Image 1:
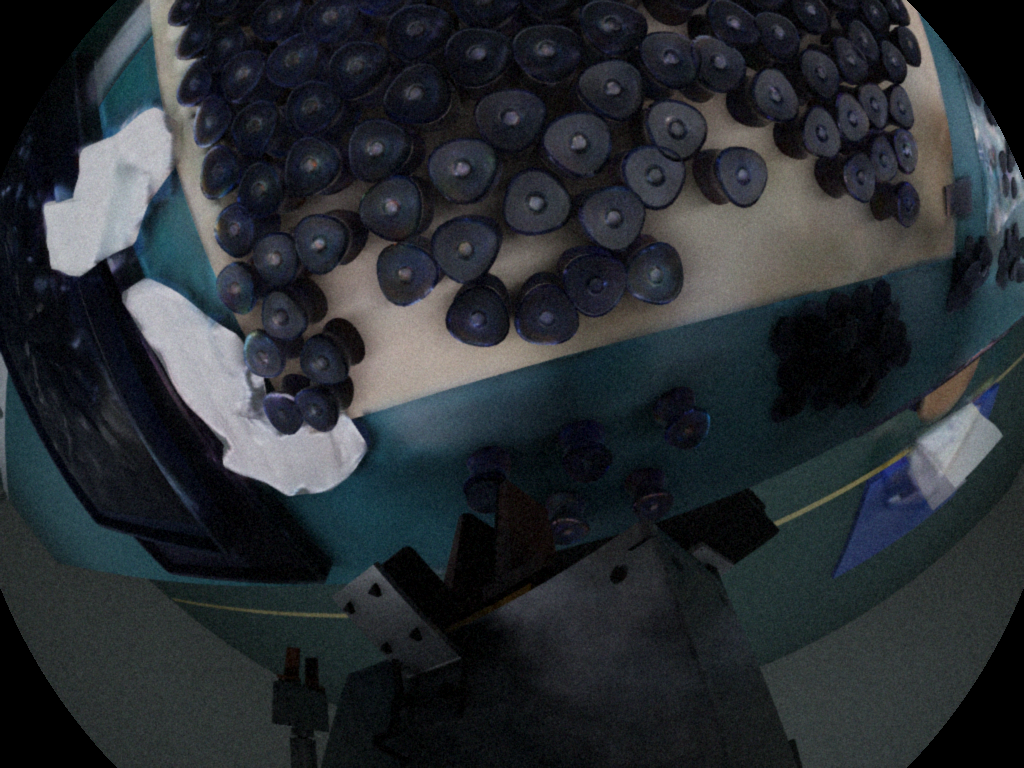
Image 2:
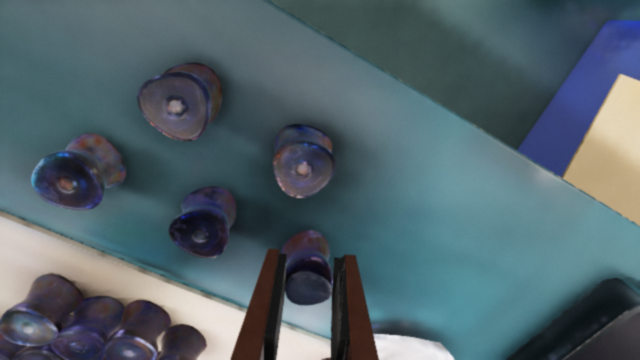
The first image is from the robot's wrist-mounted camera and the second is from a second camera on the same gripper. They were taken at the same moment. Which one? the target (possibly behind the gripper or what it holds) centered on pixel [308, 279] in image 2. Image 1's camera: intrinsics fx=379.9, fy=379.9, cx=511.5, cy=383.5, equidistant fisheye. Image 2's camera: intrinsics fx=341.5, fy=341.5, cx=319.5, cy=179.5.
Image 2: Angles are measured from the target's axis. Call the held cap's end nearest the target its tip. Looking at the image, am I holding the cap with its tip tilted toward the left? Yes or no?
No

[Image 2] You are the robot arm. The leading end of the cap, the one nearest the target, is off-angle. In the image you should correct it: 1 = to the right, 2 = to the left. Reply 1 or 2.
2

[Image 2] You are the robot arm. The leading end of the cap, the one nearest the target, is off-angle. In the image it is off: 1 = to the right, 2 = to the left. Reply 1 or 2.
1

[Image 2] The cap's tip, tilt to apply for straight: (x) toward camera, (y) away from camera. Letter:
y

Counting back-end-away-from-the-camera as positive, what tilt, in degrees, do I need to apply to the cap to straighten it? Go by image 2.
-3 degrees

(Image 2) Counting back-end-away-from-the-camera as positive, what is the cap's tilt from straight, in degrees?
3 degrees
